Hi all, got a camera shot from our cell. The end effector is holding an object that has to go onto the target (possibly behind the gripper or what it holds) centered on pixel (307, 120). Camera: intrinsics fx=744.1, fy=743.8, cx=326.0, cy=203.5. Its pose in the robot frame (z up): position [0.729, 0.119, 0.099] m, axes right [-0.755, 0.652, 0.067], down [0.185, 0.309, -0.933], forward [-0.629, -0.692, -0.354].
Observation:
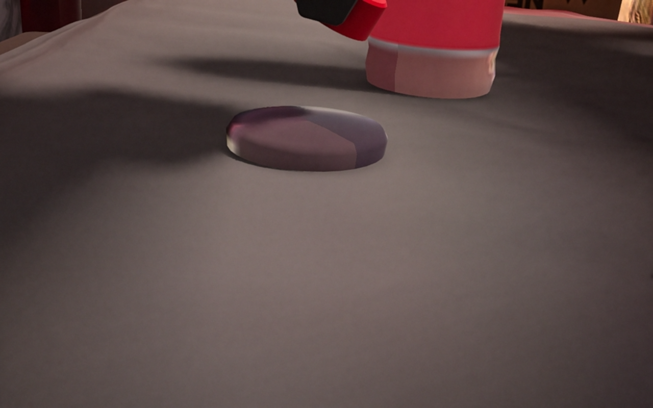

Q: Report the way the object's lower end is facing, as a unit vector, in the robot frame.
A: [0.25, -0.39, -0.89]
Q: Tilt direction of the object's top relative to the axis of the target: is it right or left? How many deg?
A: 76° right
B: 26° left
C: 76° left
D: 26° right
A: D
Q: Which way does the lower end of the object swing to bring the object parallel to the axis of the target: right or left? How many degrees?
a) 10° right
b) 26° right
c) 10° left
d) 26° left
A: b
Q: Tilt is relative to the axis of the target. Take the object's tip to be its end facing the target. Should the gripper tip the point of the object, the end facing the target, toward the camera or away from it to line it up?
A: Toward the camera
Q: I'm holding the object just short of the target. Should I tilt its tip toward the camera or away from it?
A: Toward the camera.
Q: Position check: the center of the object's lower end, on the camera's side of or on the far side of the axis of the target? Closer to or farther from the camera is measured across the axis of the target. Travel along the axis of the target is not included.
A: Far side
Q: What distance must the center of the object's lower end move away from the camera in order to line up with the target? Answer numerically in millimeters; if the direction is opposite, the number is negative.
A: -14.8
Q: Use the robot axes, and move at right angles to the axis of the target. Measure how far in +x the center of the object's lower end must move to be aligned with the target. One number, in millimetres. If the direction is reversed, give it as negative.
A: 13.6
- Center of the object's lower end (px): (329, 16)
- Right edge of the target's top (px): (382, 125)
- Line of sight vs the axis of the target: 76°
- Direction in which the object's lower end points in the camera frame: [-0.50, 0.75, 0.43]
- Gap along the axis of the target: 33.4 mm
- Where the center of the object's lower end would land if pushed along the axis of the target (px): (323, 111)
